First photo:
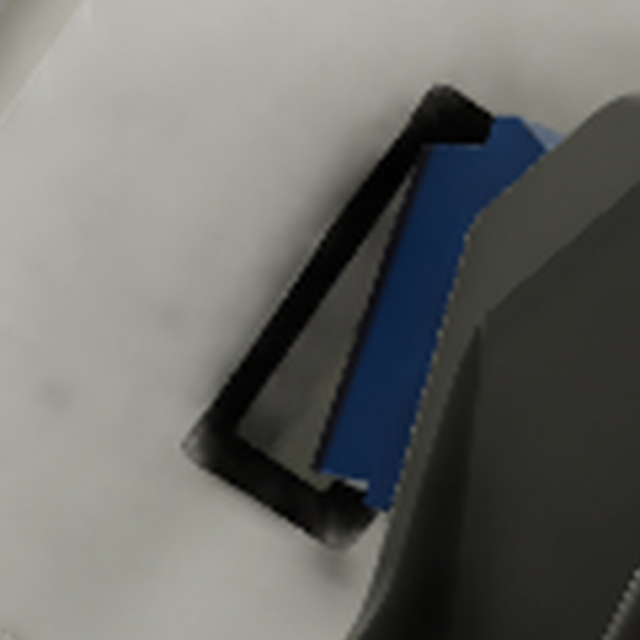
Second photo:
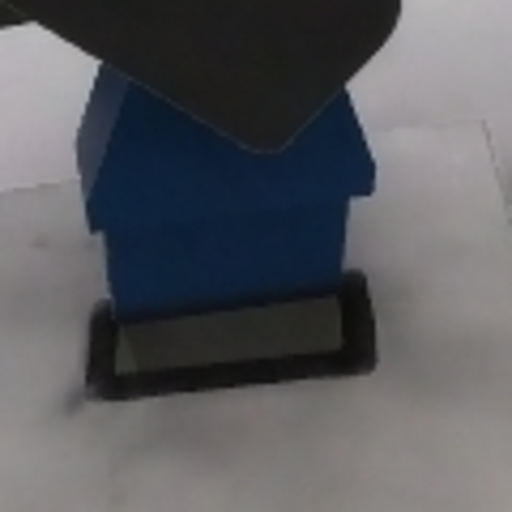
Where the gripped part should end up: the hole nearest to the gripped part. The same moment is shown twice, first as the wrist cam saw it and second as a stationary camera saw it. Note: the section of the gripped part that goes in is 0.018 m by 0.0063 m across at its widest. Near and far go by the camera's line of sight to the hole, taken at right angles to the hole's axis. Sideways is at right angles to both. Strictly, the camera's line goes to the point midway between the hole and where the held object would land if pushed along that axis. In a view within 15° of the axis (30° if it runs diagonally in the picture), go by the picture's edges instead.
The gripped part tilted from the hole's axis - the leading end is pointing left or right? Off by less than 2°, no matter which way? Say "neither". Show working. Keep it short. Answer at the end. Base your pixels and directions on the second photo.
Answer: Leading end at (221, 287)
10 mm back along its center line: (219, 180)
If it were straight, that would be at (198, 190)
The difference has a component of 23.2 px right
At about 13.61 px/mm, that's 23.2 / 13.61 = 1.7 mm
Its tail end leans asin(1.7 / 10) = 10° that way, so its leading end points left
So: Left
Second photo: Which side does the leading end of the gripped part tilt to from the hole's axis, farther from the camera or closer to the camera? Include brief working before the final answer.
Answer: Leading end at (221, 287)
10 mm back along its center line: (219, 180)
If it were straight, that would be at (198, 190)
The difference has a component of 5.9 px farther from the camera
At about 8.31 px/mm, that's 5.9 / 8.31 = 0.7 mm
Its tail end leans asin(0.7 / 10) = 4° that way, so its leading end points closer to the camera
So: Closer
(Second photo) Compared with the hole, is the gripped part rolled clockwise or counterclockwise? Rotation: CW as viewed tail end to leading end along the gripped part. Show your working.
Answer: Across its leading end, its midline runs from (111, 302) to (329, 272)
Matched to the hole, that would run from (111, 287) to (333, 286)
So it's rolled about 12° counterclockwise
So: Counterclockwise
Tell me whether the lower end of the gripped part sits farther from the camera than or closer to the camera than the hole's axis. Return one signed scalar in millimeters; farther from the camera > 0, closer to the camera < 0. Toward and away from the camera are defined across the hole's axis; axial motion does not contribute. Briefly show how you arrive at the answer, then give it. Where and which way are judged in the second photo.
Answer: The second photo: leading end at (221, 287), hole at (224, 330)
The first photo: leading end at (417, 325), hole at (383, 316)
Let g be the gap along the axis, d the offset away from the second photo's camera, and s the offset to the right in the second photo
s ≈ 0.5 mm
In the second photo it looks 3.5 mm out along the axis: 0.7 g + 0.71 d = 3.5
In the first photo it looks 1.8 mm out along the axis: 0.49 g - 0.87 d - 0.08 s = 1.8
Solving: g = 4.5 mm, d = 0.4 mm
So: +0.4
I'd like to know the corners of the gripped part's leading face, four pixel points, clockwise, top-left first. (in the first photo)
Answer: (422, 142), (522, 184), (411, 507), (309, 469)
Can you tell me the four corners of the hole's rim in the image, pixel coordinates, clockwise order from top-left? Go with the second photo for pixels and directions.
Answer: (117, 313), (336, 286), (343, 350), (110, 375)
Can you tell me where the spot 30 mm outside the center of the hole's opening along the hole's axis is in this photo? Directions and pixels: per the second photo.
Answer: (145, 2)
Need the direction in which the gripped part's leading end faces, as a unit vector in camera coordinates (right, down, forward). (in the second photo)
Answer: [0.07, 0.72, 0.69]
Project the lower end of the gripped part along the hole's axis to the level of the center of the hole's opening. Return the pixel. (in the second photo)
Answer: (229, 325)
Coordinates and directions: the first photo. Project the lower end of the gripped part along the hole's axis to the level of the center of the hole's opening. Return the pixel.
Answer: (380, 304)
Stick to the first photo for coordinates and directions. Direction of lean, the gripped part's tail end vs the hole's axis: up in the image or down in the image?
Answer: Up
